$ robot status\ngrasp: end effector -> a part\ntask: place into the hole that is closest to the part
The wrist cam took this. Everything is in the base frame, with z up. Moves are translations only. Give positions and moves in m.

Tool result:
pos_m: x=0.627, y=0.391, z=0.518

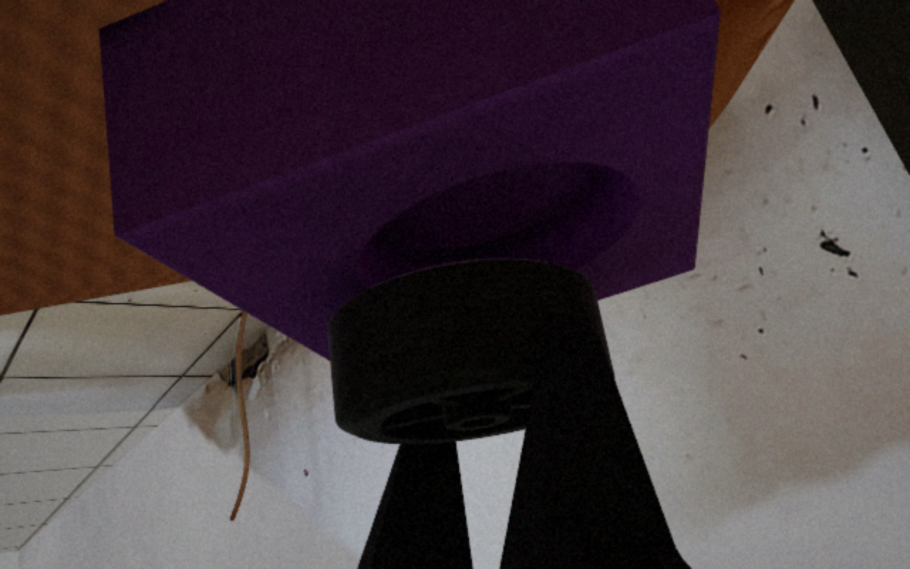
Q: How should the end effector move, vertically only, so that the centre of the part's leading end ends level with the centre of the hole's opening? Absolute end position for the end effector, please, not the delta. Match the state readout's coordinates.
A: x=0.627, y=0.391, z=0.513
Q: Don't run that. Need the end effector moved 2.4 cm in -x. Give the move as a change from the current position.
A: x=-0.024, y=0.000, z=0.000
